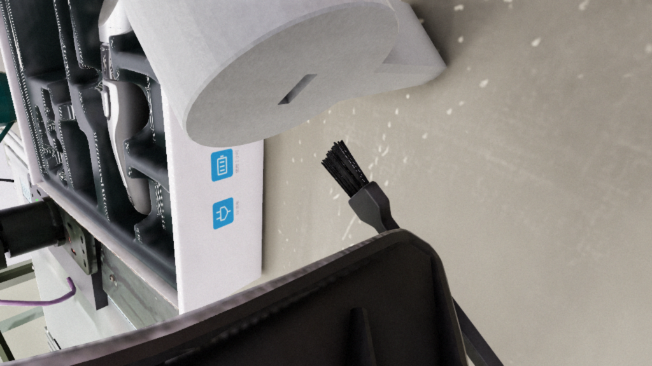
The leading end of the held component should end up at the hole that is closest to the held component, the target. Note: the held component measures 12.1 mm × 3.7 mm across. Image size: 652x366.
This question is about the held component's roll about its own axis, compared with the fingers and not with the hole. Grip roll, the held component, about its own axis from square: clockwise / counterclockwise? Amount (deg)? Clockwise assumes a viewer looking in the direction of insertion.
25.6° counterclockwise

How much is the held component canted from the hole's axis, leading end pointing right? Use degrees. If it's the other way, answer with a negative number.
-8.0

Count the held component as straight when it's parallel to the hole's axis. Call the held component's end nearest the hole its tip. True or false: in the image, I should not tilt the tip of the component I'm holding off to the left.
True

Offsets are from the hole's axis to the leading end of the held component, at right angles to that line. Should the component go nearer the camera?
Yes

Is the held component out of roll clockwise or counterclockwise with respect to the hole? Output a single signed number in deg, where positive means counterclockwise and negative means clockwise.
23.2

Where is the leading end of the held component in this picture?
(329, 149)

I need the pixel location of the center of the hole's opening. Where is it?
(296, 89)

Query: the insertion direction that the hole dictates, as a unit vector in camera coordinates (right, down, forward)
[-0.47, -0.88, 0.11]

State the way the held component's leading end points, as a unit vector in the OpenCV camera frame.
[-0.58, -0.80, 0.12]

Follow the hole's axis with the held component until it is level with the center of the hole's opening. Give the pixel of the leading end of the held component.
(298, 93)

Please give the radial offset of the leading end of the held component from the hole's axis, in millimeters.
2.7
